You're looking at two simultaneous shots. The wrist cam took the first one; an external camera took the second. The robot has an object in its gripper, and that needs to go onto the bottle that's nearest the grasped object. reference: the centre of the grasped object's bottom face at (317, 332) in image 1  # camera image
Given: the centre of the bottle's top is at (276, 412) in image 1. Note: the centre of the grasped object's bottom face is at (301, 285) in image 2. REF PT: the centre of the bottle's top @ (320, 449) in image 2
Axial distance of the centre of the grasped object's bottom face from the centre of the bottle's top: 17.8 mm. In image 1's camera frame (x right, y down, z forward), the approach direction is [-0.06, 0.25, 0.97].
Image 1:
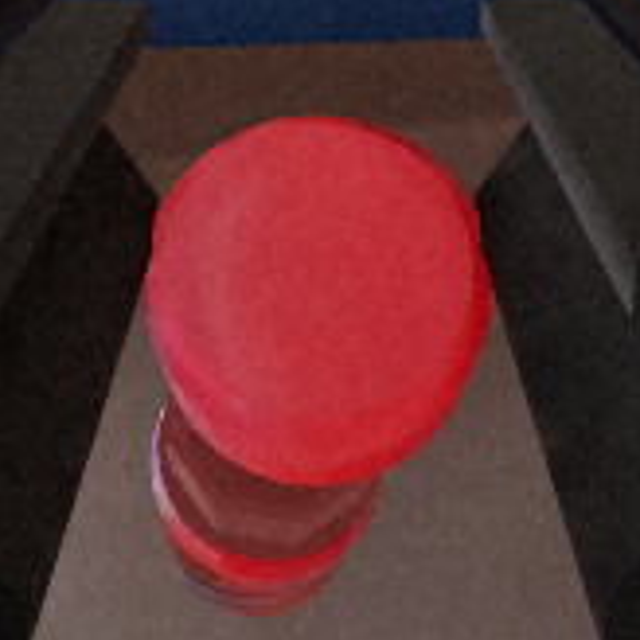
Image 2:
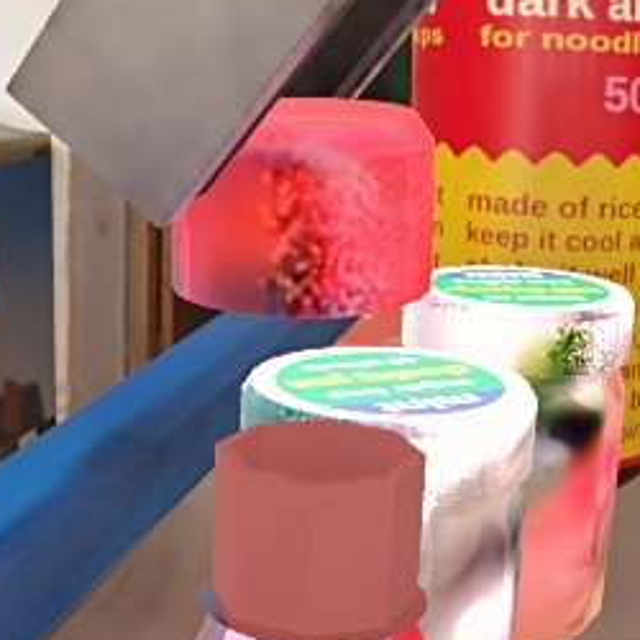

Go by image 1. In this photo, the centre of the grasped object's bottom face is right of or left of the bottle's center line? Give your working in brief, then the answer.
Bottom at (317, 332), bottle at (276, 412)
Gap along the axis ≈ 17.8 mm
Pushed straight on, it lands at (306, 378)
Its miss has a component of 29.5 px right
Scale that way ≈ 9.53 px/mm
Offset = 29.5 / 9.53 = 3.1 mm
=> Right

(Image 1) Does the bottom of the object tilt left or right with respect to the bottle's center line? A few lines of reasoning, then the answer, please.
Bottom at (317, 332)
20 mm back along its center line: (317, 264)
If it were straight, that would be at (333, 264)
The difference has a component of 16.2 px left
At about 12.55 px/mm, that's 16.2 / 12.55 = 1.3 mm
Its top leans asin(1.3 / 20) = 4° that way, so its bottom points right
=> Right

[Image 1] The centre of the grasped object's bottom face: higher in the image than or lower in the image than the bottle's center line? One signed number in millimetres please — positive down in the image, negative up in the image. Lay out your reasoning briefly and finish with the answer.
Bottom at (317, 332), bottle at (276, 412)
Gap along the axis ≈ 17.8 mm
Pushed straight on, it lands at (306, 378)
Its miss has a component of 34.3 px up in the image
Scale that way ≈ 9.29 px/mm
Offset = 34.3 / 9.29 = 3.7 mm
=> -3.7

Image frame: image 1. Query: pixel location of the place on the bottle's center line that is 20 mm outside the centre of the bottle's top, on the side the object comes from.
(284, 364)

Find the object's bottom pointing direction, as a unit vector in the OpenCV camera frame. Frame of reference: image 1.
[0.01, 0.25, 0.97]

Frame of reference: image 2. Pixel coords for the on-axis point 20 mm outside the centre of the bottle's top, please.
(326, 272)

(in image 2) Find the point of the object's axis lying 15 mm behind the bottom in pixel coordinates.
(301, 151)

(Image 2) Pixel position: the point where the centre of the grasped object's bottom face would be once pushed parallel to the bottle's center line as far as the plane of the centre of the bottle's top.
(297, 438)

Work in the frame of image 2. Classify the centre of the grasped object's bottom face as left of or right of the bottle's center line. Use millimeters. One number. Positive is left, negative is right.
2.6

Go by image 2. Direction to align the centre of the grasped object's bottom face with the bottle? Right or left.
Right
